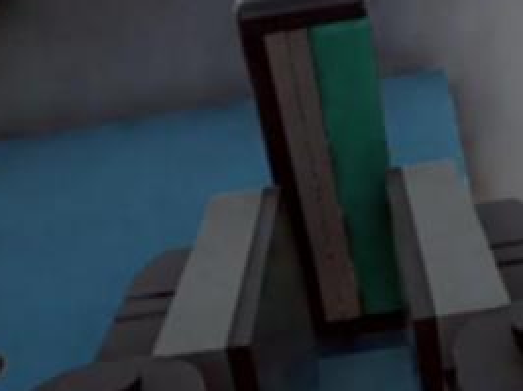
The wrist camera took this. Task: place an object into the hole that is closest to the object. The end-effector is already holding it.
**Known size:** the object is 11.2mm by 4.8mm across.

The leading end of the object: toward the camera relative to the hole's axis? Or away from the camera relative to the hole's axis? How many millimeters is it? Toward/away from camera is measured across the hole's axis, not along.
1.4 mm toward
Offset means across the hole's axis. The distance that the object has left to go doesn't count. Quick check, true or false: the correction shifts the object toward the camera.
False
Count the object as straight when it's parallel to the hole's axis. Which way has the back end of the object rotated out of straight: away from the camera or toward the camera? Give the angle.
Toward the camera, 7°
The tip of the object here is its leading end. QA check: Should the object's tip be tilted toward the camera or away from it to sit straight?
The tip should be tilted 7° toward the camera.
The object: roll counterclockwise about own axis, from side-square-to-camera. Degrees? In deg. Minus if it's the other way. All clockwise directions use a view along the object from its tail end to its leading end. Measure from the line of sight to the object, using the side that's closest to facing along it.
-4
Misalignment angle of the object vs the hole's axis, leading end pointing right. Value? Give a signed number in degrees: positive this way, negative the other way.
-1
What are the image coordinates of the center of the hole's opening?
(382, 313)
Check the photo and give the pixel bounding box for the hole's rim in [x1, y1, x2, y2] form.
[325, 289, 441, 337]
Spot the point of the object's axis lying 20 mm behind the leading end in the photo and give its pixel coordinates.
(332, 172)
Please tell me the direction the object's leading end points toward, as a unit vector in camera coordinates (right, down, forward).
[0.14, 0.69, 0.71]
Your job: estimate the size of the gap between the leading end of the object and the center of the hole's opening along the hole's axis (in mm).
1.0
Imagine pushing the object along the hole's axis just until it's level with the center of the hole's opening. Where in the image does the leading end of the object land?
(361, 325)
